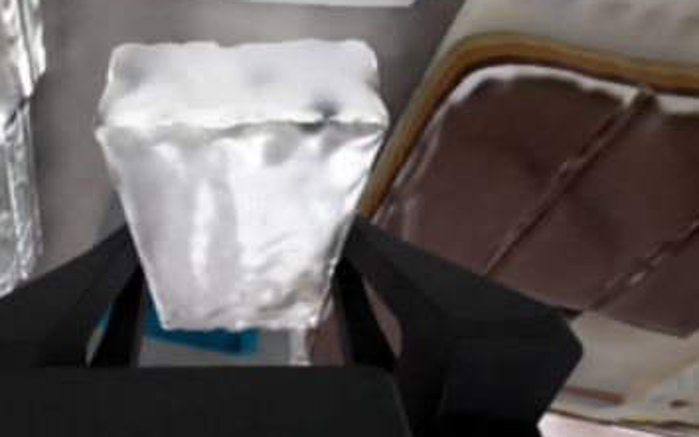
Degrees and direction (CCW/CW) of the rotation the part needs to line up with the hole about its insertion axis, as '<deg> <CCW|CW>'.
7 CW

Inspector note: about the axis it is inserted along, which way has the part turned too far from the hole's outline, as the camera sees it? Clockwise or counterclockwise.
counterclockwise

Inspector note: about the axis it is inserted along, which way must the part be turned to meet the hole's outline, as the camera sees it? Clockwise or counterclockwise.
clockwise

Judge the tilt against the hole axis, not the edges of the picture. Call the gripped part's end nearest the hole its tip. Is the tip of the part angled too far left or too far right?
Too far right

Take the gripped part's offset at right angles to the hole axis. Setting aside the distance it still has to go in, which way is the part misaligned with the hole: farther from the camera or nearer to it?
Nearer

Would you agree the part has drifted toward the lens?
Yes

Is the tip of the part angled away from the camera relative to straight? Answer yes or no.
yes

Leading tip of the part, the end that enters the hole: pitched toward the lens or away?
Away

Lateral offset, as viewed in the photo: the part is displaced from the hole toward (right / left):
Right
